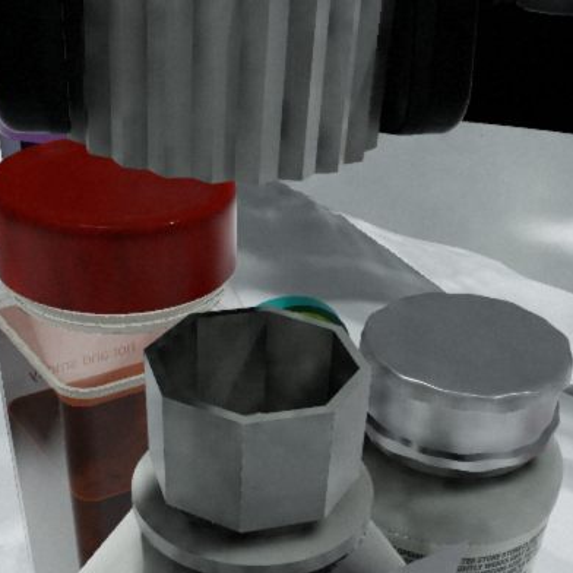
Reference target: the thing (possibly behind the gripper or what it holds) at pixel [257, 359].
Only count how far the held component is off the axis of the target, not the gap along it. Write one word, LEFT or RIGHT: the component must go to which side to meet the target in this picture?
RIGHT

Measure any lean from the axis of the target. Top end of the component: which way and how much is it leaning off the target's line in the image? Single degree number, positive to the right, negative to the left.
2°

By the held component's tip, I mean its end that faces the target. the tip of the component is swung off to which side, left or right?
left

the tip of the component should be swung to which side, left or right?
right

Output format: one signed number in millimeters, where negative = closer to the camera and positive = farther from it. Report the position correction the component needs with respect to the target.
-2

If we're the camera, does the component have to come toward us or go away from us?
toward us

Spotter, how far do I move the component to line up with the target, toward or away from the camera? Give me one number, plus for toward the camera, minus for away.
+2 mm
